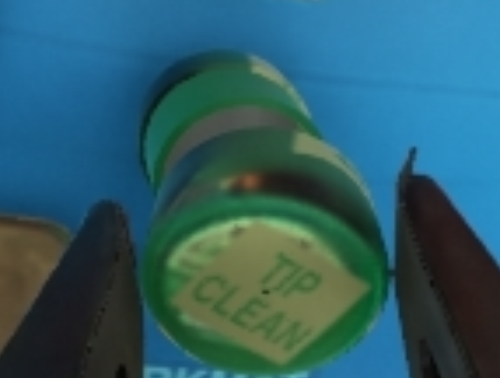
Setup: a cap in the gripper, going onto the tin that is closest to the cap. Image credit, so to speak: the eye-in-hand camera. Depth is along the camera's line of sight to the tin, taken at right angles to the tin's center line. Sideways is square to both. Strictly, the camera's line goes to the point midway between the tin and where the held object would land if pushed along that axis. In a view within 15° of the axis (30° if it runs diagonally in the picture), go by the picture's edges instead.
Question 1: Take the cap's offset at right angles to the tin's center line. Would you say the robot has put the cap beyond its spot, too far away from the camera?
Yes

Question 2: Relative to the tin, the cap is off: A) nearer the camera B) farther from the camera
B

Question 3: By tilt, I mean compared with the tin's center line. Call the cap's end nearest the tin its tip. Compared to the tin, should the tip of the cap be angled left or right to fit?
Left.

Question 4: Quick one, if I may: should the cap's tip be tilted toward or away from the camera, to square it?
Toward
